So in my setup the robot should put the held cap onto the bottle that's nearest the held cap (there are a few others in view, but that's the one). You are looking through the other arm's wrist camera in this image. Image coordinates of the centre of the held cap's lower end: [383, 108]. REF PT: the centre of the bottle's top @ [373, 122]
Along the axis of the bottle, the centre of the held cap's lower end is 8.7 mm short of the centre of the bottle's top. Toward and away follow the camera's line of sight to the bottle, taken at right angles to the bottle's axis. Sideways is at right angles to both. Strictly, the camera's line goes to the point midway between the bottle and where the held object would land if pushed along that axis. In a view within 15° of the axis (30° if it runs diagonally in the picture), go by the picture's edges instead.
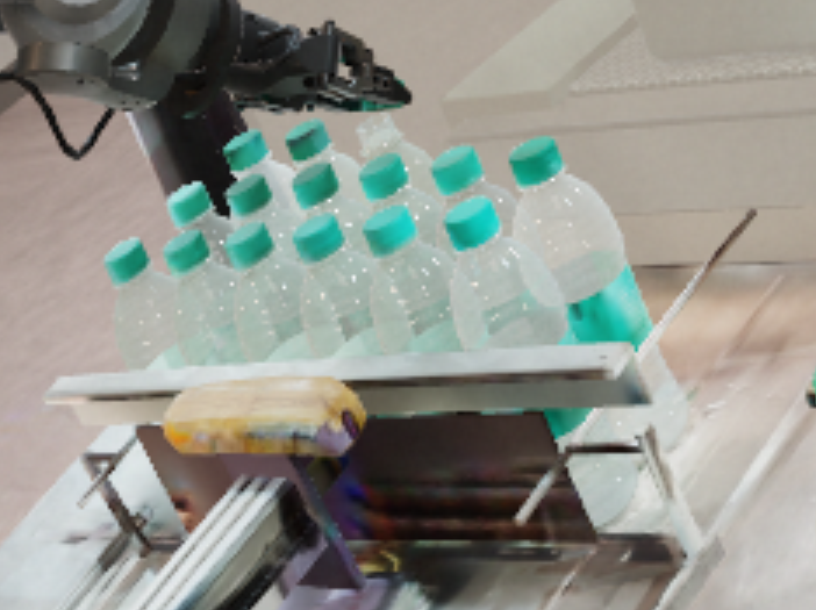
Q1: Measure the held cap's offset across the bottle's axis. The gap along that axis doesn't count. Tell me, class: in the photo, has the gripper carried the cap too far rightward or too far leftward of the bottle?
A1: It has carried it too far rightward.

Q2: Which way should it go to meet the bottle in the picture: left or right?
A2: Left
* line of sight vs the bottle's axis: 73°

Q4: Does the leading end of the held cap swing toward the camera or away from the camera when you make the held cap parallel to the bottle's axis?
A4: away

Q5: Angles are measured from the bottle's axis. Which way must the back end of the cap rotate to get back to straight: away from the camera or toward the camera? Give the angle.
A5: Toward the camera, 24°

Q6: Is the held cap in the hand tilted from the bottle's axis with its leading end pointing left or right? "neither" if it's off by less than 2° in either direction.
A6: left

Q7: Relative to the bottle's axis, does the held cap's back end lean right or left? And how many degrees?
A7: right, 20°
